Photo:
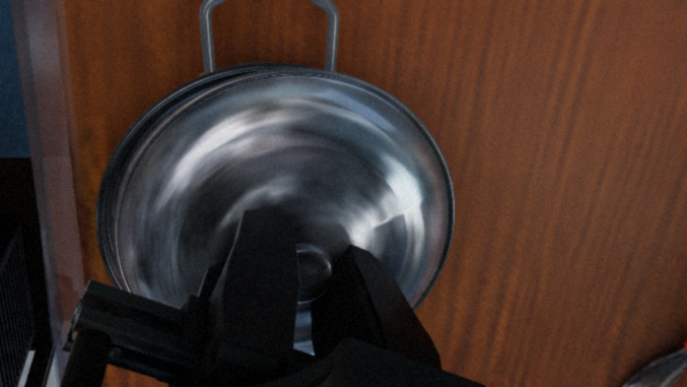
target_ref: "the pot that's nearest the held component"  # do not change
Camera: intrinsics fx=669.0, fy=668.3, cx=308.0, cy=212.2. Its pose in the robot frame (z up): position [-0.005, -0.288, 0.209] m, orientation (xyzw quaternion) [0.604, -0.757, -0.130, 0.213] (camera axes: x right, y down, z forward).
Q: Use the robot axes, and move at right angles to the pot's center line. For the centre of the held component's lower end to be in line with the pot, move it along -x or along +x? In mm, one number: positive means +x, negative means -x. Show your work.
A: Move right ≈ -4.7 mm, along [0.02, -1.00, 0.00]
Move to the far side ≈ 4.3 mm, along [-1.00, -0.02, 0.00]
x: -4.7 × 0.02 + 4.3 × -1.0 = -4.4 mm
=> -4.4

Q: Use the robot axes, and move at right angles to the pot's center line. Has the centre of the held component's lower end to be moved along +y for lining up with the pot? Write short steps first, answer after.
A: Move right ≈ -4.7 mm, along [0.02, -1.00, 0.00]
Move to the far side ≈ 4.3 mm, along [-1.00, -0.02, 0.00]
y: -4.7 × -1.0 + 4.3 × -0.02 = 4.6 mm
=> Yes

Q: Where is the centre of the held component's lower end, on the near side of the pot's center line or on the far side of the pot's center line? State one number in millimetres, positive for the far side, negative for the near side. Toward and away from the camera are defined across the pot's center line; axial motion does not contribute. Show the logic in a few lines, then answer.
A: Leading end at [286, 234], pot at [268, 227]
Gap along the axis ≈ 14.3 mm
Pushed straight in, it lands at [280, 211]
Its miss has a component of 12.5 px to the near side
Scale that way ≈ 2.91 px/mm
Offset = 12.5 / 2.91 = 4.3 mm
=> -4.3

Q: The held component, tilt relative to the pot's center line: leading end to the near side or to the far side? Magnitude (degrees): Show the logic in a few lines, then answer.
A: Leading end at [286, 234]
20 mm back along its center line: [297, 270]
If it were straight, that would be at [297, 271]
The difference has a component of 0.7 px to the near side
At about 3.28 px/mm, that's 0.7 / 3.28 = 0.2 mm
Its rear end leans asin(0.2 / 20) = 1° that way, so its leading end points to the far side
=> Far side, 1°

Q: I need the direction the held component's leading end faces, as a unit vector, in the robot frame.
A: [-0.01, 0.01, -1.00]

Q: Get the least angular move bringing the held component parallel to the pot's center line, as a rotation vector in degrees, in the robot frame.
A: [-1, -1, 0]

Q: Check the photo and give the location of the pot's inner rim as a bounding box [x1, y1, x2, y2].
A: [105, 69, 421, 352]

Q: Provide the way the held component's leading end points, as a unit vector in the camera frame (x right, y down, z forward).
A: [-0.17, -0.44, 0.88]

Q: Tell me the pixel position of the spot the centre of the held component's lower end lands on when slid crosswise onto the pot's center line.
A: [273, 250]

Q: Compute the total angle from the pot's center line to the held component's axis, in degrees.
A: 1°
